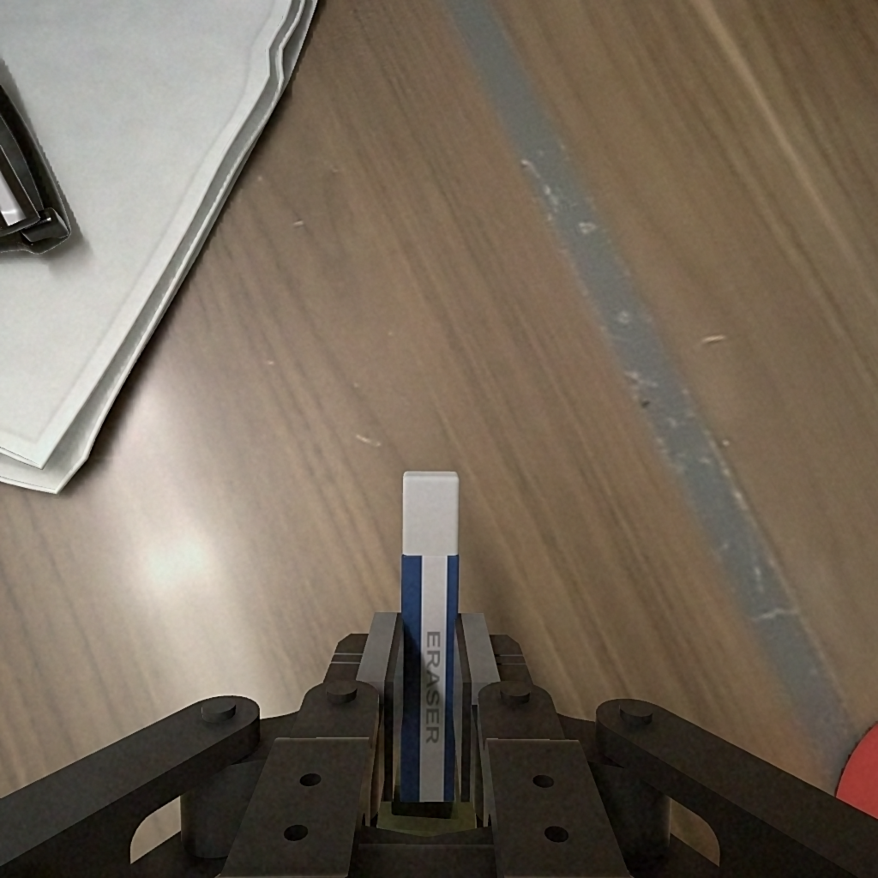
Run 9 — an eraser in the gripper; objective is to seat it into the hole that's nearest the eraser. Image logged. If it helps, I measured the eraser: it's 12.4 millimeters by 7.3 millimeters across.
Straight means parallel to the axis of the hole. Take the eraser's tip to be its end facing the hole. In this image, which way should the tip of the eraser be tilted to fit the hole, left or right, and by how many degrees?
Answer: Left, 7 degrees

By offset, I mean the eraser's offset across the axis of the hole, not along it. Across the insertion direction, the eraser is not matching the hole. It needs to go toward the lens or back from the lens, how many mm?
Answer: Back from the lens, 2 mm.
